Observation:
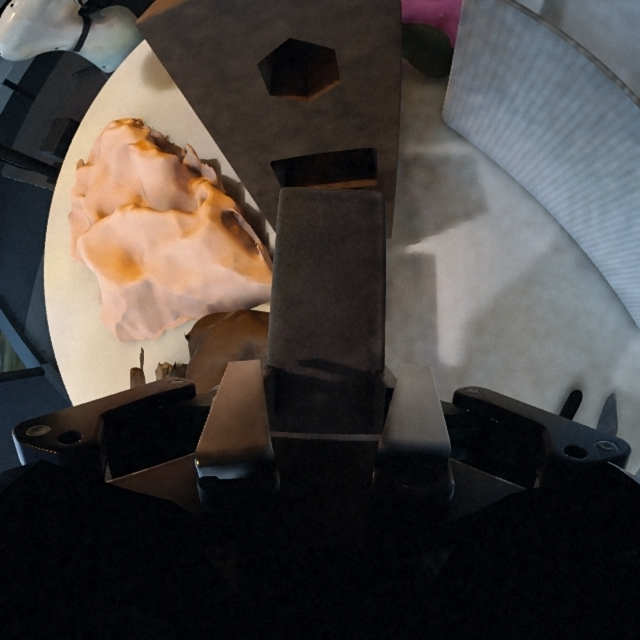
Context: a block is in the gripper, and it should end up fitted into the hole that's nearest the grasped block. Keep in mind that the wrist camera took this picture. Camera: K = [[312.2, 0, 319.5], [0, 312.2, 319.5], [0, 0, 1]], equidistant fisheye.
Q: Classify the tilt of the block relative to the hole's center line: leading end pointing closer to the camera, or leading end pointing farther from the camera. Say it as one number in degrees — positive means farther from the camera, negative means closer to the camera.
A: -6

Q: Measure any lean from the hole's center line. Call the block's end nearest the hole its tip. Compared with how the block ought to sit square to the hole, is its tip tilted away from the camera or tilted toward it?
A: Toward it

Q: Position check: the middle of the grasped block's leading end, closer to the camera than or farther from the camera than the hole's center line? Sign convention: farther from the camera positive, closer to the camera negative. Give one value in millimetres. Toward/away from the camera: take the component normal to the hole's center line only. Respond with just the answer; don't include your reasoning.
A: 8.3

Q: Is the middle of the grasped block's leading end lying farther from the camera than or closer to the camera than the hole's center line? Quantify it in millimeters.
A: 8.3 mm farther

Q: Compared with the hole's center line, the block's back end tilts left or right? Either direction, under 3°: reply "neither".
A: Left

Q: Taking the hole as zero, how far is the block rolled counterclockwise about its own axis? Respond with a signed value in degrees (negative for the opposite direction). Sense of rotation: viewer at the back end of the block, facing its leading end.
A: -9
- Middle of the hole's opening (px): (326, 172)
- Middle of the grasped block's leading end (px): (332, 200)
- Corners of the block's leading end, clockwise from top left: (280, 185), (384, 189), (375, 214), (286, 210)
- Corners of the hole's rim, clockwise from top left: (268, 161), (377, 147), (377, 185), (285, 195)
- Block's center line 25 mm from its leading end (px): (330, 246)
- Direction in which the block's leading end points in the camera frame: [0.05, -0.99, 0.09]
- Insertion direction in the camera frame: [-0.04, -0.98, 0.21]
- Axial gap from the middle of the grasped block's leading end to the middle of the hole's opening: 11.7 mm
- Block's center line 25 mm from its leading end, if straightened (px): (334, 243)
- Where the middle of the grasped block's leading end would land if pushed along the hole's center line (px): (330, 182)
